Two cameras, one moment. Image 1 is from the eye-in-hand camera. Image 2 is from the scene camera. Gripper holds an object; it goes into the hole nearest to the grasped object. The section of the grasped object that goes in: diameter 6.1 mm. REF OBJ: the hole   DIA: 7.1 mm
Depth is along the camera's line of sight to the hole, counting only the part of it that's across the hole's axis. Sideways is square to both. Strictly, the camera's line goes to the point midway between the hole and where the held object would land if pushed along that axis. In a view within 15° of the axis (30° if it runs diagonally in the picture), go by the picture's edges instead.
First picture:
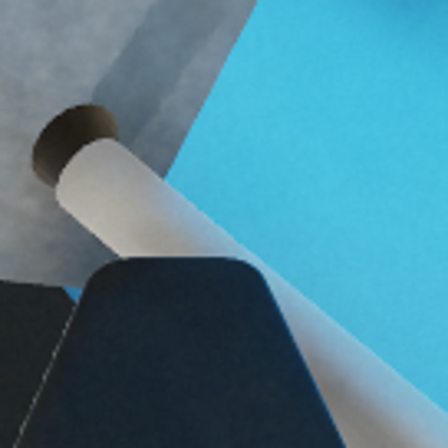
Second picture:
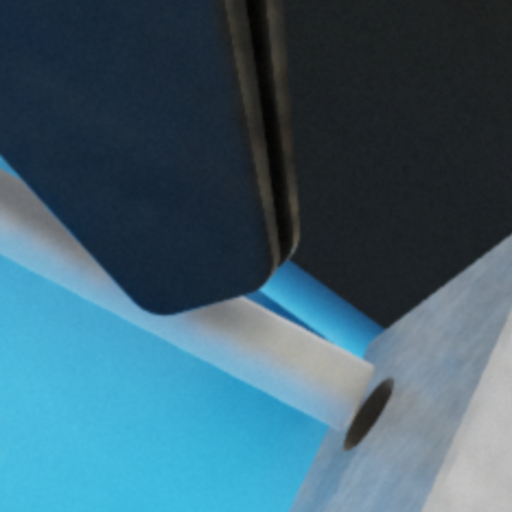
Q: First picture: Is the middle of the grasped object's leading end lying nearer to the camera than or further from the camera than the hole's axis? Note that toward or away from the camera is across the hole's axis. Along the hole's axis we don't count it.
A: further

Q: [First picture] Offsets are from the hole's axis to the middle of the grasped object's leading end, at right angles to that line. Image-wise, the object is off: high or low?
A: Low

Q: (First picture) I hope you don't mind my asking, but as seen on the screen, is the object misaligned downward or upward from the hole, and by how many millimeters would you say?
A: Downward, 0.7 mm

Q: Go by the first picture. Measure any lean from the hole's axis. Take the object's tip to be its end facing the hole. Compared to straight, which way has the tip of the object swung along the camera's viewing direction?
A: Toward the camera

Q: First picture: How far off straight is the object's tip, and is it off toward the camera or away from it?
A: 13°, toward the camera
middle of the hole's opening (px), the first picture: x=75, y=146
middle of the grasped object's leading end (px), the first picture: x=85, y=170
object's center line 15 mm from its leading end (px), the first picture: x=230, y=293
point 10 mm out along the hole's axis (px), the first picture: x=150, y=220
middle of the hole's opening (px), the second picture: x=368, y=414
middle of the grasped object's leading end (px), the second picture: x=360, y=400
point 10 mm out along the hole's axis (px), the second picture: x=264, y=347
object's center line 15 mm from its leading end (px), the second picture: x=194, y=312
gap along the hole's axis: 0.8 mm
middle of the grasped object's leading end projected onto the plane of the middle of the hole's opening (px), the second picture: x=368, y=405
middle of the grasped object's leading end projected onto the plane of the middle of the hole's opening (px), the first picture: x=79, y=164
